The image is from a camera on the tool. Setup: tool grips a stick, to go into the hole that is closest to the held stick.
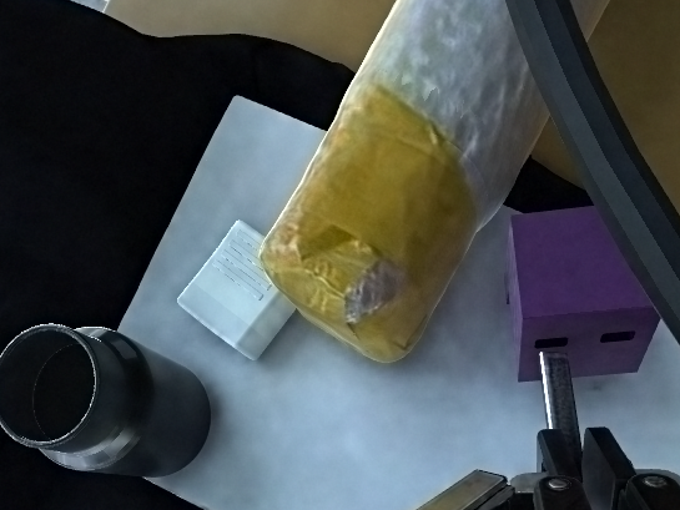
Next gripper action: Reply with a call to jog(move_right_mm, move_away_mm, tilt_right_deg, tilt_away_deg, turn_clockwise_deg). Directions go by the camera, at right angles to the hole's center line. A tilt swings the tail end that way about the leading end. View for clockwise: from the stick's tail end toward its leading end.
jog(0.1, 0.1, 0, 1, -13)
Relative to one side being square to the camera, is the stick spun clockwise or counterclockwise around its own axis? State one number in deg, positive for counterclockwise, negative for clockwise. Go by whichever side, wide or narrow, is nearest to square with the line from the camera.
-23
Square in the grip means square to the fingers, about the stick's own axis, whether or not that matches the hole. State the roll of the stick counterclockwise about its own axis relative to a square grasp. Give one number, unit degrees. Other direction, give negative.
-11
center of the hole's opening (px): (551, 343)
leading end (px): (552, 354)
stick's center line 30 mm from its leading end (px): (562, 425)
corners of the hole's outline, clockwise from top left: (535, 339), (568, 336), (566, 345), (534, 348)
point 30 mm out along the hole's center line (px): (560, 413)
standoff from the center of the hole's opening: 0.005 m
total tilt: 1 degree
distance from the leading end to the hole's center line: 0.000 m
